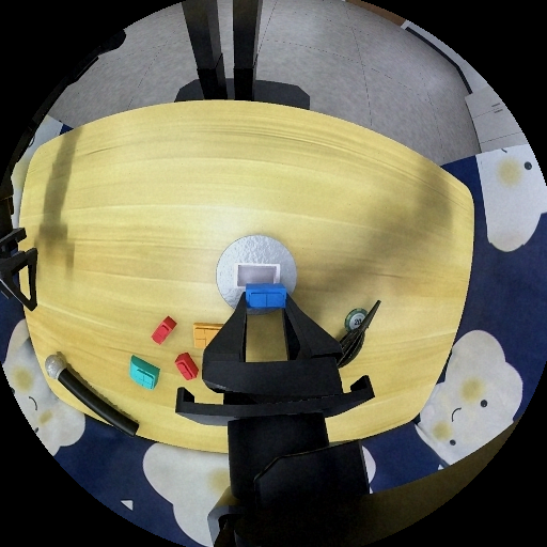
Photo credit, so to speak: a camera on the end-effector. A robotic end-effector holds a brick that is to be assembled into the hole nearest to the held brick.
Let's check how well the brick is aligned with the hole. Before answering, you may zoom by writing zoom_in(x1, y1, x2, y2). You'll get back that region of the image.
zoom_in(200, 230, 310, 340)
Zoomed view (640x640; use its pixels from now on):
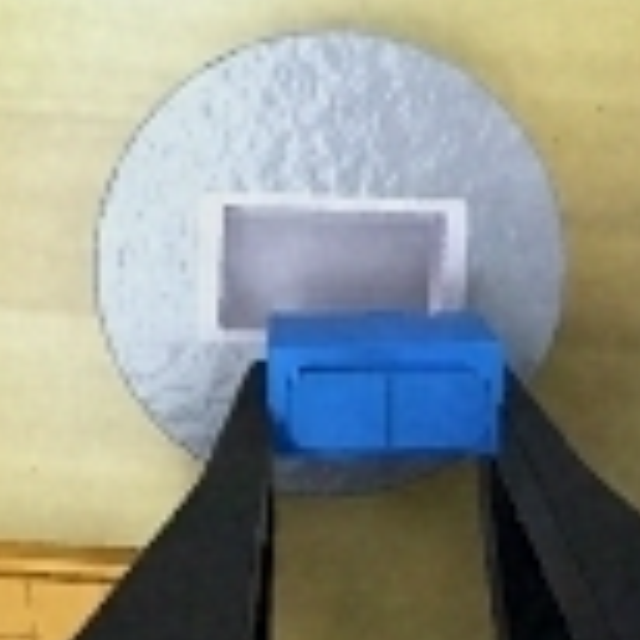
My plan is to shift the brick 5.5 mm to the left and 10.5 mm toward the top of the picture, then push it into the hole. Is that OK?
Yes. It's already straight, so go ahead.
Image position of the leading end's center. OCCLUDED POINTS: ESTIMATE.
(376, 364)
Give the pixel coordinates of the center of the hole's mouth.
(332, 271)
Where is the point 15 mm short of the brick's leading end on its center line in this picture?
(384, 392)
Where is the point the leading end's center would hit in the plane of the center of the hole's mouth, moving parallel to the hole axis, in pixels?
(365, 333)
